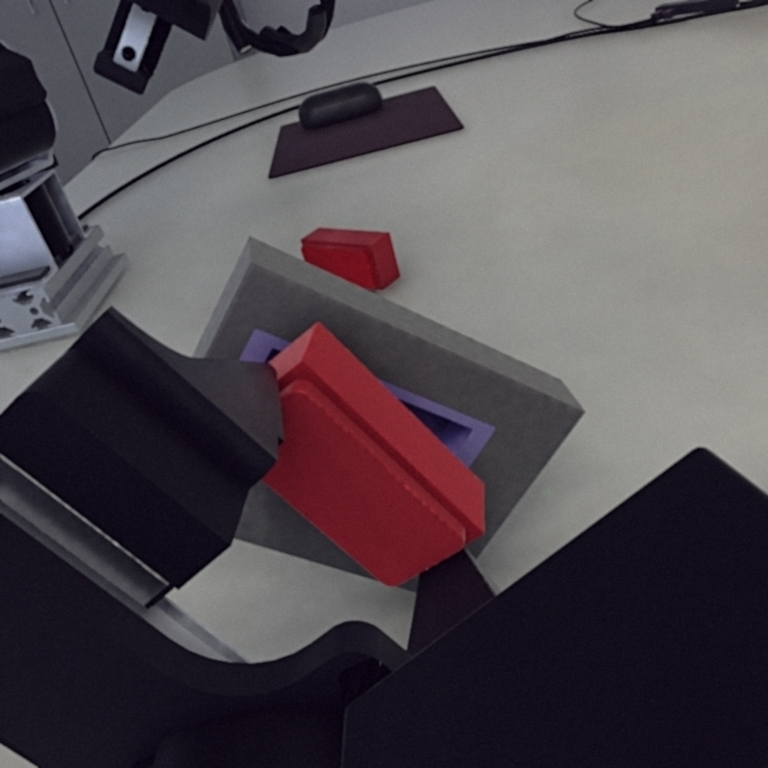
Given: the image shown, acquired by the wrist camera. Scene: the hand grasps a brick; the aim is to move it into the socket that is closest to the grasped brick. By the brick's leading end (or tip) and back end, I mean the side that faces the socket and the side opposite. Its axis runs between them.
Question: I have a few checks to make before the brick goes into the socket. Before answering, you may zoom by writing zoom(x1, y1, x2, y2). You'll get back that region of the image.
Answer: zoom(60, 220, 510, 670)
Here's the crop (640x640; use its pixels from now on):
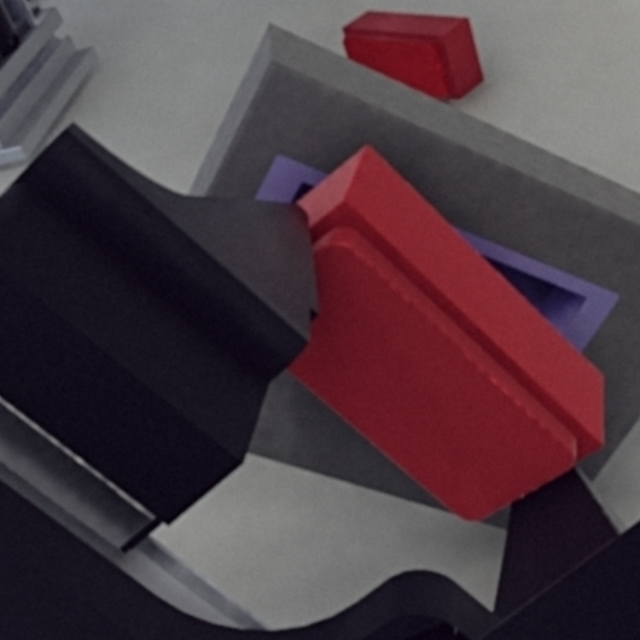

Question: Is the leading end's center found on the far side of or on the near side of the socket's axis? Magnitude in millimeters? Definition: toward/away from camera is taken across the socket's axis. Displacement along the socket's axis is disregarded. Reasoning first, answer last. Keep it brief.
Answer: Leading end at (429, 310), socket at (414, 307)
Gap along the axis ≈ 14.0 mm
Pushed straight in, it lands at (419, 271)
Its miss has a component of 33.3 px to the near side
Scale that way ≈ 4.21 px/mm
Offset = 33.3 / 4.21 = 7.9 mm
So: Near side, 7.9 mm

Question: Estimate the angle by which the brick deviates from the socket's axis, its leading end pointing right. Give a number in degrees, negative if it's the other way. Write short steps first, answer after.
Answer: Leading end at (429, 310)
20 mm back along its center line: (413, 379)
If it were straight, that would be at (446, 375)
The difference has a component of 32.9 px left
At about 5.91 px/mm, that's 32.9 / 5.91 = 5.6 mm
Its back end leans asin(5.6 / 20) = 16° that way, so its leading end points right
So: 16

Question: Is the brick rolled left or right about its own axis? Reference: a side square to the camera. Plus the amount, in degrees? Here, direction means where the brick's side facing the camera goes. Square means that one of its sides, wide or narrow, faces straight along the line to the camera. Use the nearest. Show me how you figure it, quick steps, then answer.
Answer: Across its leading end, its midline runs from (305, 194) to (540, 415)
Square to the camera, that would run from (262, 271) to (595, 349)
So it's rolled about 36° right
So: Right, 36°

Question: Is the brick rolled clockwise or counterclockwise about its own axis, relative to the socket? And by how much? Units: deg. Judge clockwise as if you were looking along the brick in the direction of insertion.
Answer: Clockwise, 18°

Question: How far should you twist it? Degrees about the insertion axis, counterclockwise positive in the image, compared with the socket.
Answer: +18
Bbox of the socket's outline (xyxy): [230, 181, 587, 413]
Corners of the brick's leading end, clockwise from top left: (248, 242), (367, 143), (604, 376), (481, 451)
